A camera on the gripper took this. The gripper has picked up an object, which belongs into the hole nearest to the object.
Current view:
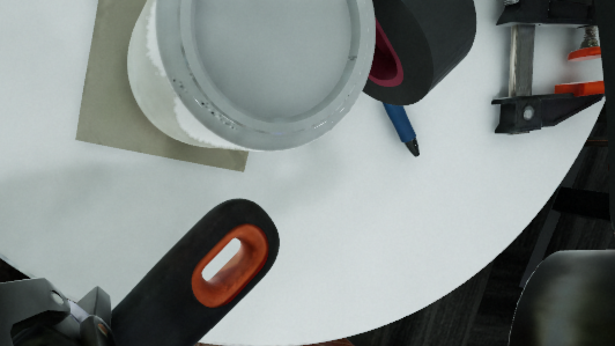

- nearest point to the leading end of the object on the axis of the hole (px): (227, 173)
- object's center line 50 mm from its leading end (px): (181, 293)
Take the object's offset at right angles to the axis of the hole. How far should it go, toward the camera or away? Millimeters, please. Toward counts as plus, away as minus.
-4 mm
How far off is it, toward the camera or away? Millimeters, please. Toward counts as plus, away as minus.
+4 mm
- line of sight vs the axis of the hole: 58°
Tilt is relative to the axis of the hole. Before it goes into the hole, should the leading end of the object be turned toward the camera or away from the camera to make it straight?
toward
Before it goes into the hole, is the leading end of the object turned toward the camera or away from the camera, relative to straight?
away
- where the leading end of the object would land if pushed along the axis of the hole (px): (405, 82)
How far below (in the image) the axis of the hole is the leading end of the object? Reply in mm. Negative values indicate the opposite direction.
25
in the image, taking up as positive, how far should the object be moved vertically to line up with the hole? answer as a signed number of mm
+25 mm
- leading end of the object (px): (266, 214)
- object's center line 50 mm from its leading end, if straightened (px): (182, 293)
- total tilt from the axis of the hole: 3°
